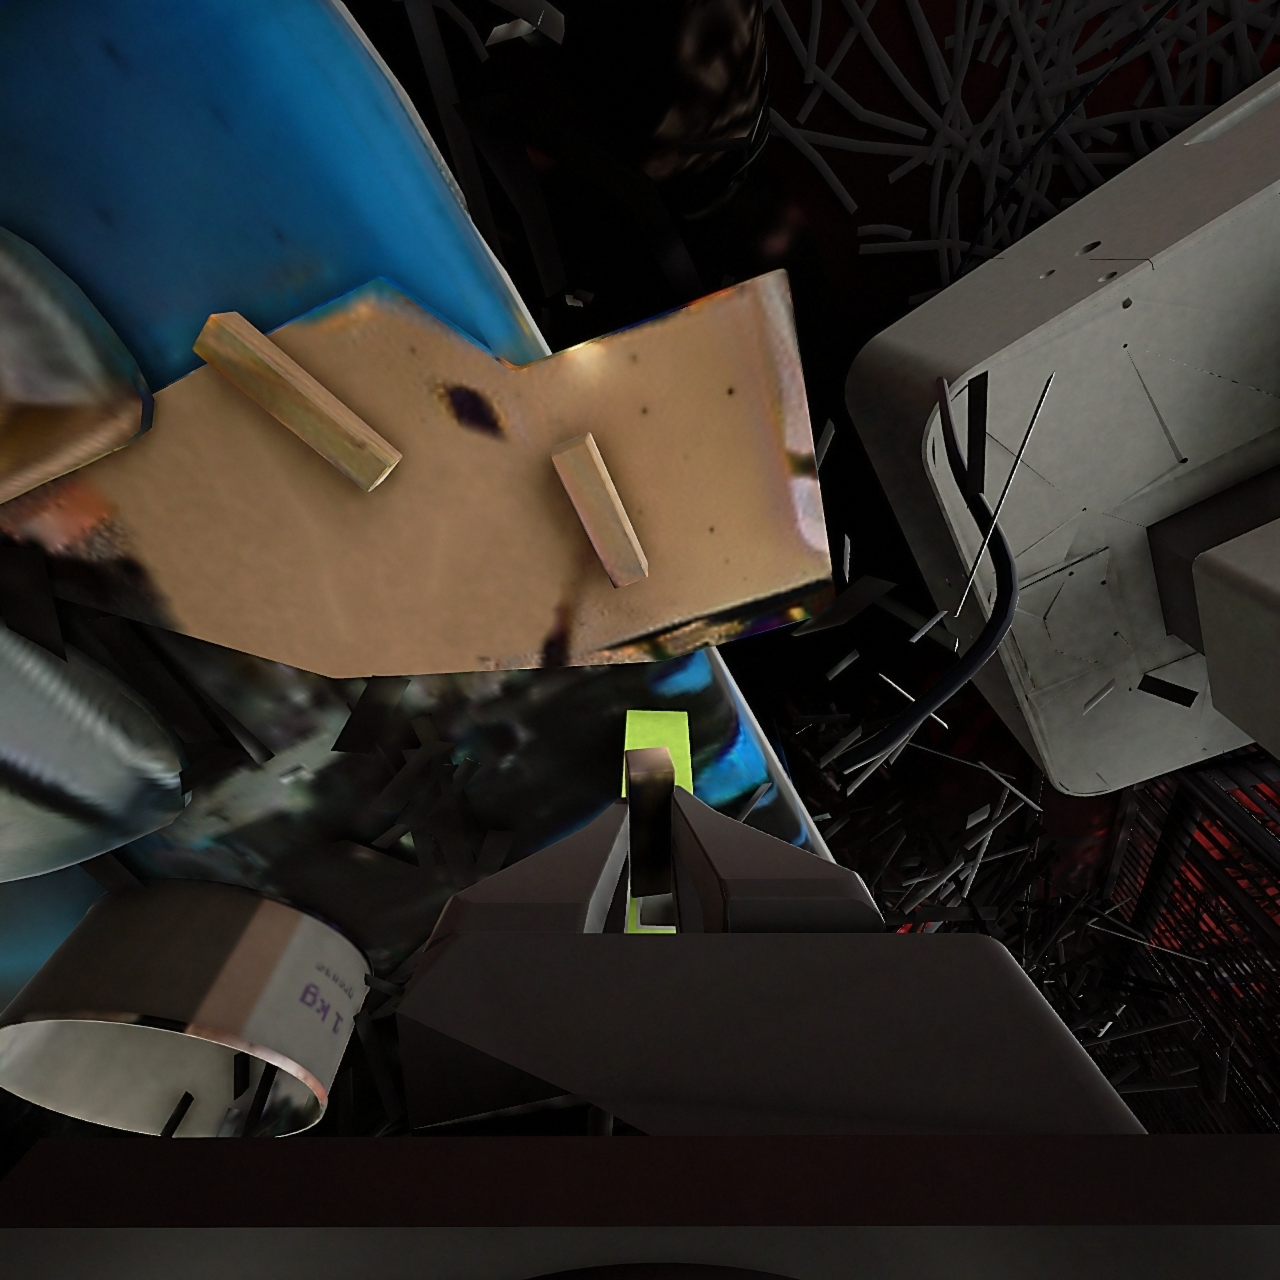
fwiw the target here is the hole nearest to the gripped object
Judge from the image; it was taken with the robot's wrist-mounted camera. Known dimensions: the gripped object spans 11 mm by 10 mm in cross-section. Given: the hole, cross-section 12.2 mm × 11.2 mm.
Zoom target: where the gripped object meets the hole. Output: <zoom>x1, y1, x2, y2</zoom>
<zoom>510, 730, 760, 980</zoom>
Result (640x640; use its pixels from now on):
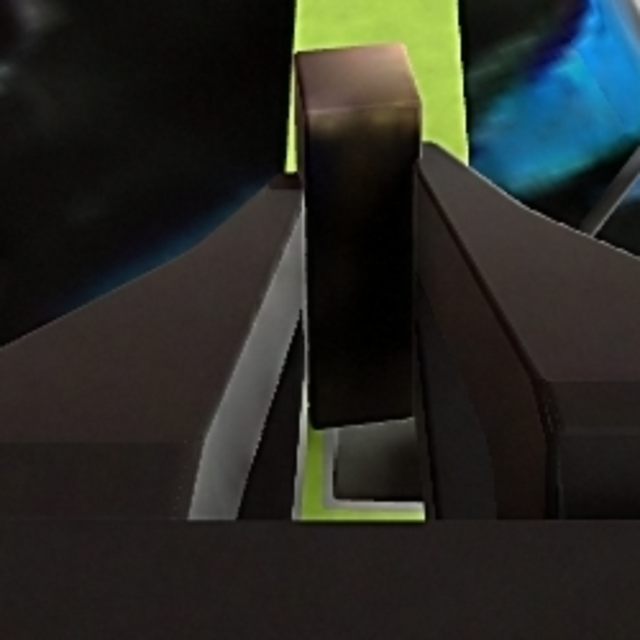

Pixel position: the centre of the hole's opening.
[392, 449]

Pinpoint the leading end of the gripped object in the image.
[357, 388]

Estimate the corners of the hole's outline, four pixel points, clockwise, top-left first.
[334, 398], [448, 401], [453, 503], [332, 500]

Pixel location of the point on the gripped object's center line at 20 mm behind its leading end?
[356, 241]

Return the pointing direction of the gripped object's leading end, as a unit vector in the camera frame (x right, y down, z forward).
[0.01, 0.91, 0.41]

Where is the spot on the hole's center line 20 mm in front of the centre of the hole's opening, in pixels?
[400, 333]

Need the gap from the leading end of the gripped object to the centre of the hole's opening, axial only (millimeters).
4

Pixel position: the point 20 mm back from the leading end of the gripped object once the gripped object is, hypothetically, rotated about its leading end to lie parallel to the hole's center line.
[362, 269]

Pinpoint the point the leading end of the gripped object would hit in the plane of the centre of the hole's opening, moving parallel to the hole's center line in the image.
[356, 407]

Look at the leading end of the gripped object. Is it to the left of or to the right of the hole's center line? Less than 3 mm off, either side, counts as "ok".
Left

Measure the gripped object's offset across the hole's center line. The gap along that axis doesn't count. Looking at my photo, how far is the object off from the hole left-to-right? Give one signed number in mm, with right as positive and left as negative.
-4 mm

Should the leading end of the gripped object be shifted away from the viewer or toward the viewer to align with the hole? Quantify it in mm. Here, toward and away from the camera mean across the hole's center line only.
4 mm toward

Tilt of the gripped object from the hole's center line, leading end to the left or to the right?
Right

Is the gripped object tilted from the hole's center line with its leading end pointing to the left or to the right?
Right

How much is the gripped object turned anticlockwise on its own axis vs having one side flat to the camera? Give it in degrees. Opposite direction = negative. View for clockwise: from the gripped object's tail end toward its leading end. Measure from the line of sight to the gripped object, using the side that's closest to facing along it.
8

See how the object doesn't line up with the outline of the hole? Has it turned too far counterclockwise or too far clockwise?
counterclockwise

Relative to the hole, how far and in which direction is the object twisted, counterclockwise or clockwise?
It's twisted 9° counterclockwise.

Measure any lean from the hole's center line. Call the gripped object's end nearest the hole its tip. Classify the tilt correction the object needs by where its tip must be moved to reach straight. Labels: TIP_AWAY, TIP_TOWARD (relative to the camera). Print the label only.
TIP_AWAY

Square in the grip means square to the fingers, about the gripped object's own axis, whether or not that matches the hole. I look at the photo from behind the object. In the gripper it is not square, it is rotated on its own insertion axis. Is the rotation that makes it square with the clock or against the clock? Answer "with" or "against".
with

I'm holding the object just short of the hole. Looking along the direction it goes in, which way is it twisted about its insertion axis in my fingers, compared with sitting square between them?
Counterclockwise
